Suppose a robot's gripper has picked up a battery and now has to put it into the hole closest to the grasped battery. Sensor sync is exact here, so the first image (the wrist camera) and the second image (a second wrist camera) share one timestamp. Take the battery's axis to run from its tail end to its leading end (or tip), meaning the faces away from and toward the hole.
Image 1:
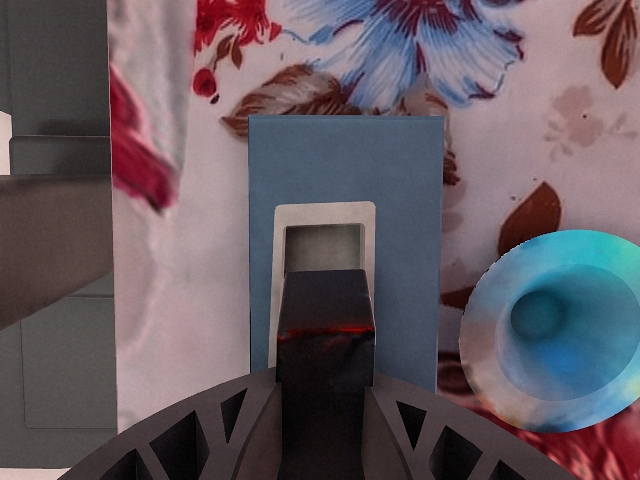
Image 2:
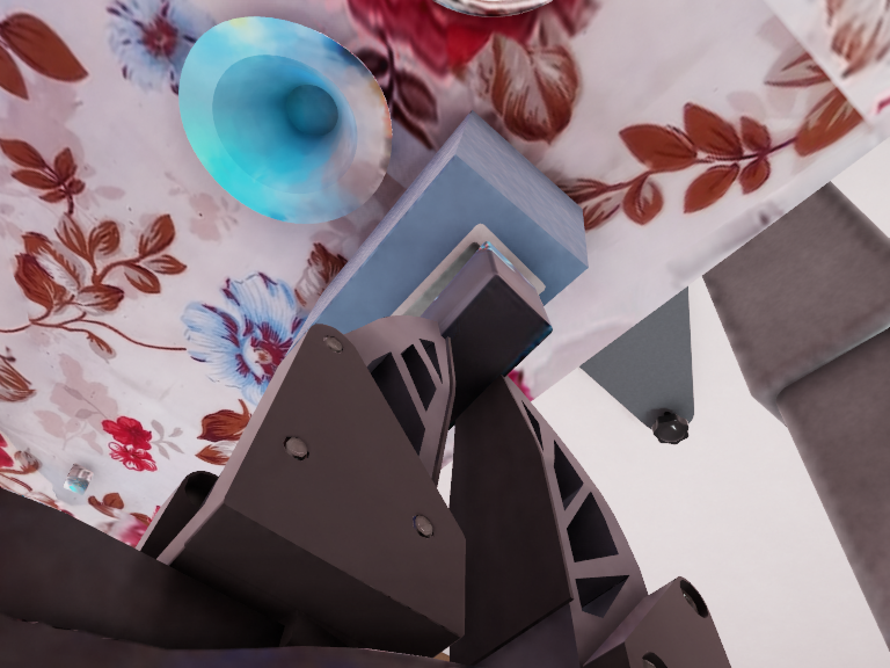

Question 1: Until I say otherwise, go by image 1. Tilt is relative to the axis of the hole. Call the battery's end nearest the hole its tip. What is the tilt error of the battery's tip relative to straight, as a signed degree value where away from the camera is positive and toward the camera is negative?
-14°
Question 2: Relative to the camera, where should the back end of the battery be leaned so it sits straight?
Toward the camera
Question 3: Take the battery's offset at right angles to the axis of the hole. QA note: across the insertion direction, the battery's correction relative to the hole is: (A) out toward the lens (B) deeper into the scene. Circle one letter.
A
